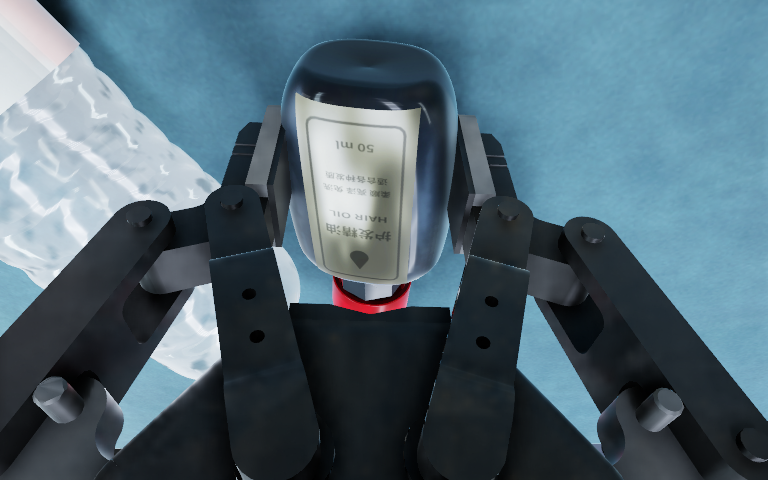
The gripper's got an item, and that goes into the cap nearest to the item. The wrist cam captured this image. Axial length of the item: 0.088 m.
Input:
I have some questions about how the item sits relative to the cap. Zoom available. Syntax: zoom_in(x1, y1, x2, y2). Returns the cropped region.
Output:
zoom_in(170, 110, 490, 430)
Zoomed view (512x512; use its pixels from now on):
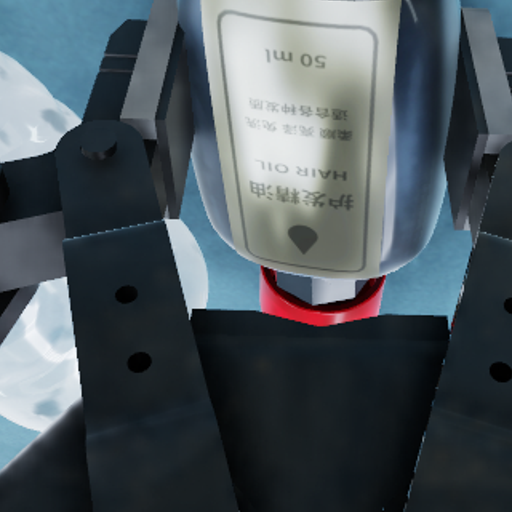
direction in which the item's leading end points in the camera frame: [-0.01, 0.65, 0.76]
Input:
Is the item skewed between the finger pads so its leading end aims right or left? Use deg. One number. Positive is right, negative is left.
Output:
3
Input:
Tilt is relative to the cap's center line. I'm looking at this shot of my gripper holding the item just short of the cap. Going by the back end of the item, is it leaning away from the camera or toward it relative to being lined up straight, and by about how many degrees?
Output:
Toward the camera, 2°
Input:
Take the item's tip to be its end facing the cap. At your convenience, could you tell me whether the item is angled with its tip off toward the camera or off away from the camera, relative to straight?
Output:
Away
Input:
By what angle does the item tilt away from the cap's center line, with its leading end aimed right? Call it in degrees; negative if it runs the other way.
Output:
4
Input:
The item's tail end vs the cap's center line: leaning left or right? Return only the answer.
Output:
left
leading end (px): (323, 260)
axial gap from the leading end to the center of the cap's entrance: 2.2 mm
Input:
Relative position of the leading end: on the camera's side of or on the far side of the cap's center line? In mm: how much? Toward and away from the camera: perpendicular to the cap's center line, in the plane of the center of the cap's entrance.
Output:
camera's side, 1.9 mm
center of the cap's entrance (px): (324, 260)
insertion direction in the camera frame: [-0.09, 0.67, 0.74]
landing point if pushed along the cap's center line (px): (322, 266)
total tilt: 5 deg
